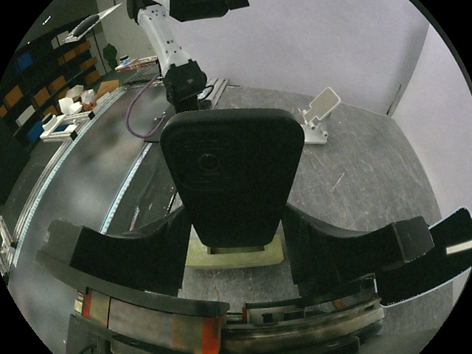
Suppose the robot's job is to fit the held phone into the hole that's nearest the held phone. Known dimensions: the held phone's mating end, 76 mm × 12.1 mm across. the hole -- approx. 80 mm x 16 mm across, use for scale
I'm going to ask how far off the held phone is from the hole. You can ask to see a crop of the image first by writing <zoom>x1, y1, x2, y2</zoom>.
<zoom>70, 80, 330, 340</zoom>
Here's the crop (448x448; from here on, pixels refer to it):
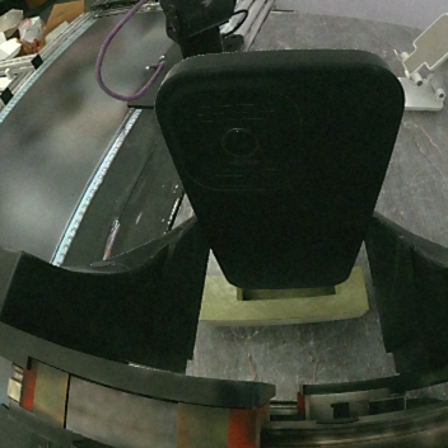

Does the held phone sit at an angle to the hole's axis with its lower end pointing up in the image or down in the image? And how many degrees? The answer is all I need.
down, 7°

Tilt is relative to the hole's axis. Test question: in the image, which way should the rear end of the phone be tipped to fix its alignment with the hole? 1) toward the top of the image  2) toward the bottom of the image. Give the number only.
2

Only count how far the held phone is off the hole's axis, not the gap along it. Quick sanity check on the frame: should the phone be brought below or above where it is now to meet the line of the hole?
Above

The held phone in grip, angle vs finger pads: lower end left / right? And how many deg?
right, 1°
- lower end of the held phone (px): (288, 281)
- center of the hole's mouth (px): (288, 288)
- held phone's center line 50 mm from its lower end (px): (286, 245)
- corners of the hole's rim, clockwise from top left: (236, 281), (339, 274), (342, 293), (236, 300)
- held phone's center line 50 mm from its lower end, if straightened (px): (287, 256)
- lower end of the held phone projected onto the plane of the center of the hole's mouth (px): (288, 292)
